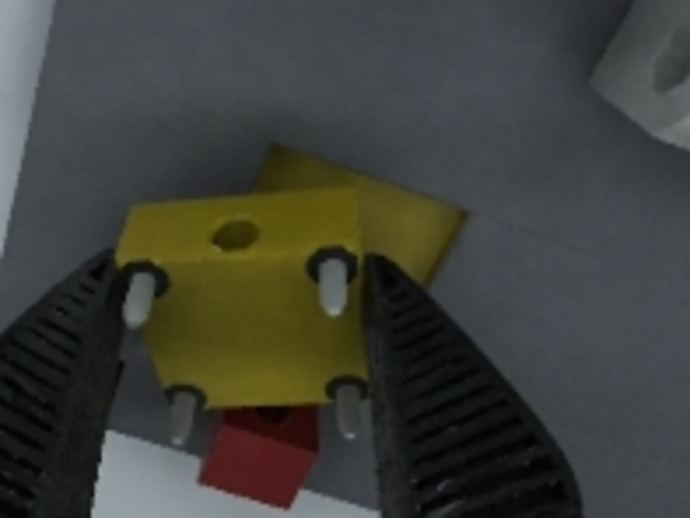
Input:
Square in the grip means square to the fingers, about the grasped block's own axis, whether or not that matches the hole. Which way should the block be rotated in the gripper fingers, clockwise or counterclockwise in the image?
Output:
Clockwise

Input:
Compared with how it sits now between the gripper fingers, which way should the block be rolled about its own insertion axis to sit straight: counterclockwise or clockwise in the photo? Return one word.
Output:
clockwise

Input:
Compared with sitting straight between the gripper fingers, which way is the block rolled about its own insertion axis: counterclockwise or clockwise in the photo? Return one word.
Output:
counterclockwise

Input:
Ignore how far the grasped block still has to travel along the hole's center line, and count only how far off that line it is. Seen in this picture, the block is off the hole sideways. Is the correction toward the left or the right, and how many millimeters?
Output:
Toward the right, 16.7 mm

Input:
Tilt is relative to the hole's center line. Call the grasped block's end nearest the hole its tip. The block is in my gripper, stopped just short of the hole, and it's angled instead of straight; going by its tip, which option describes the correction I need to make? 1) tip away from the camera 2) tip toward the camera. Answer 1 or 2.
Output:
1

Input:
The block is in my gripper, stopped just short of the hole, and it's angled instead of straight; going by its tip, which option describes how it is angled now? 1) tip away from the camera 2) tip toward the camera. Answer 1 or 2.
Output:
2

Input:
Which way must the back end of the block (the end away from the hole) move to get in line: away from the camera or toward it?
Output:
Toward it

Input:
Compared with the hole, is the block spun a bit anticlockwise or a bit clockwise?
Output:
anticlockwise

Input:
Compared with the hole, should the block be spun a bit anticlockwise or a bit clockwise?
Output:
clockwise
